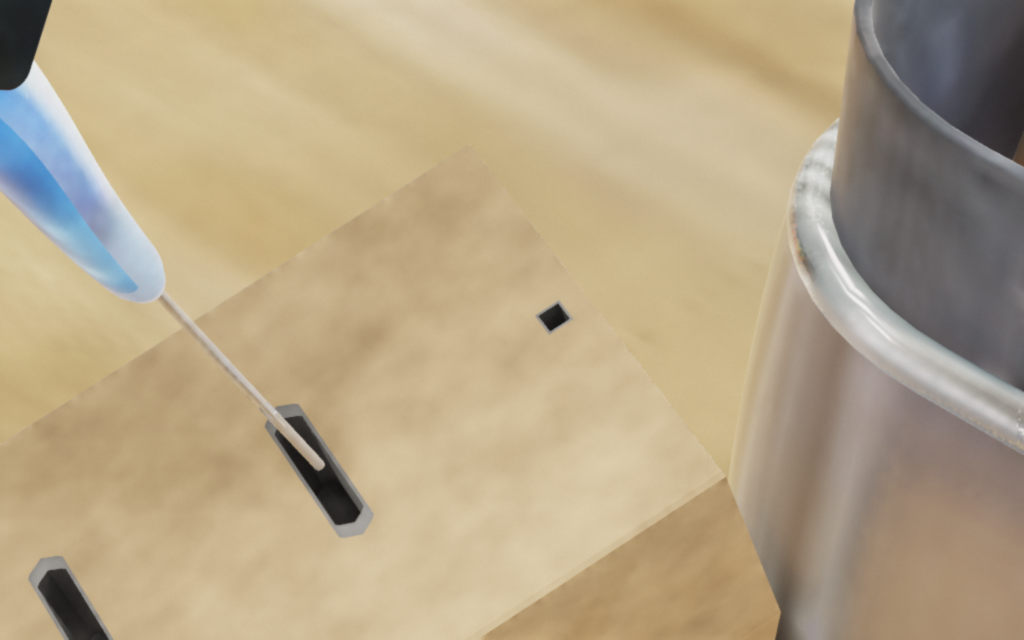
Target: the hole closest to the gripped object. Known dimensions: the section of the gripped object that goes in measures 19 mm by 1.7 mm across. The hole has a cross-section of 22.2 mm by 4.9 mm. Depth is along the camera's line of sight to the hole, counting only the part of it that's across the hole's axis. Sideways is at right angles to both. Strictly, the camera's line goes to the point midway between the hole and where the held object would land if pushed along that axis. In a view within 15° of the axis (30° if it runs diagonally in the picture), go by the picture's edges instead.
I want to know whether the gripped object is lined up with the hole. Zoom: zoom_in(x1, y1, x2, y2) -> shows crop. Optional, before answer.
zoom_in(20, 0, 600, 580)
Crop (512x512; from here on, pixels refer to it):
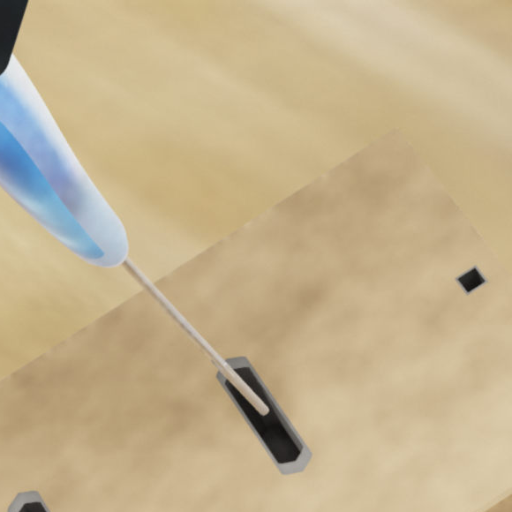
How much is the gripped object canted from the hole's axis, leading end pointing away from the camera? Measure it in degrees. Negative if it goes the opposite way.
5
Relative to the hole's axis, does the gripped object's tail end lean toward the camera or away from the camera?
Toward
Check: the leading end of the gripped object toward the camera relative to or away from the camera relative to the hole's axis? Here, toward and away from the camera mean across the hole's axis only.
Away
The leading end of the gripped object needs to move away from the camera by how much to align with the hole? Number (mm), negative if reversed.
-2.4
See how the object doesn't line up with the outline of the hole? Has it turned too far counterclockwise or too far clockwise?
counterclockwise
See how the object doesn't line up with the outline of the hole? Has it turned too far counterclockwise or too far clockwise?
counterclockwise
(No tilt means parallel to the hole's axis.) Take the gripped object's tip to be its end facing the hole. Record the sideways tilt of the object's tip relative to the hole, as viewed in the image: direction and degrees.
Right, 7°
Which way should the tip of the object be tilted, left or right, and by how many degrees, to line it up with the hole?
Left, 7 degrees
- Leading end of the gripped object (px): (236, 381)
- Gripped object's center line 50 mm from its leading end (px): (117, 256)
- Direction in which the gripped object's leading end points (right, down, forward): [0.30, 0.40, 0.87]
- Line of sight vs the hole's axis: 35°
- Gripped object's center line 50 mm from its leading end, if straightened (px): (138, 214)
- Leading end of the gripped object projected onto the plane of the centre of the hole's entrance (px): (251, 407)
